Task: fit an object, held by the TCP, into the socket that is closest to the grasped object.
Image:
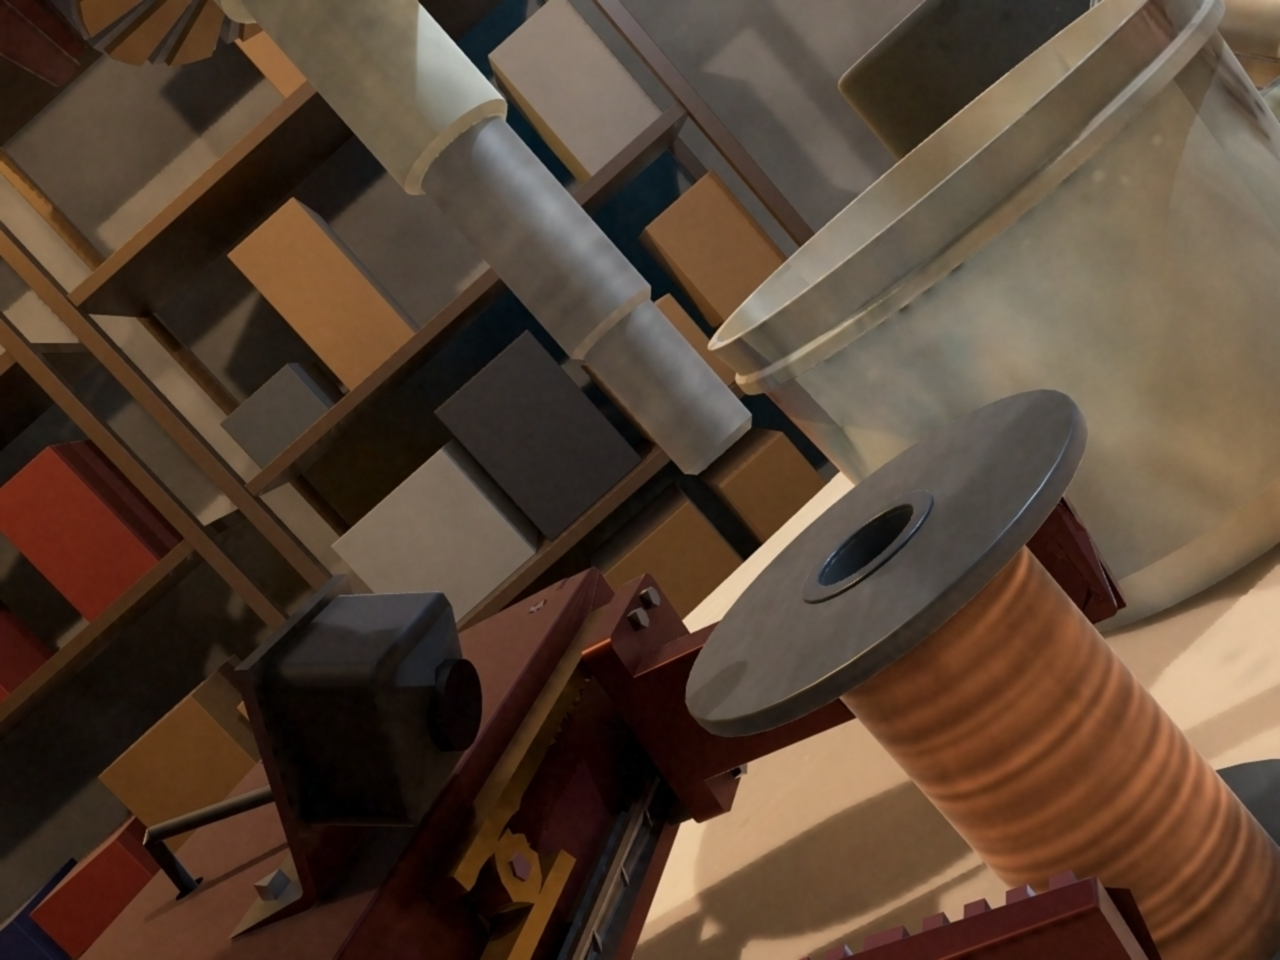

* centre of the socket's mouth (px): (864, 544)
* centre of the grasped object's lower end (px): (723, 451)
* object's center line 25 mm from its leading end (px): (575, 282)
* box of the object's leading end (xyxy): [690, 421, 757, 480]
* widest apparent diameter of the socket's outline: 120 px
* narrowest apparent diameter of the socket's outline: 33 px
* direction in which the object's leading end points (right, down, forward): [0.66, 0.75, -0.01]
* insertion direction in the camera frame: [0.66, 0.74, 0.12]
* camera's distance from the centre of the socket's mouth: 14.8 cm
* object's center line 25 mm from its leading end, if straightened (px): (574, 279)
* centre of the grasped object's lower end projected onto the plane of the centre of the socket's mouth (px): (834, 578)
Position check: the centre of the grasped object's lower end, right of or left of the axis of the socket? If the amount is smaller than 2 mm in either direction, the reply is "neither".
left
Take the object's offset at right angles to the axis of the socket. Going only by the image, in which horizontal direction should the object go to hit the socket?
Rightward
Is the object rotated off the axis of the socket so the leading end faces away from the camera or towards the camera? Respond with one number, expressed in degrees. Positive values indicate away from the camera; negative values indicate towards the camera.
-7
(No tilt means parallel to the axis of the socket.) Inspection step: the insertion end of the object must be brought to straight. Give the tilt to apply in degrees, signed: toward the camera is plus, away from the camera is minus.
-7°
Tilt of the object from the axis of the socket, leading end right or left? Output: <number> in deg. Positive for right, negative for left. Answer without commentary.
0
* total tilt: 7°
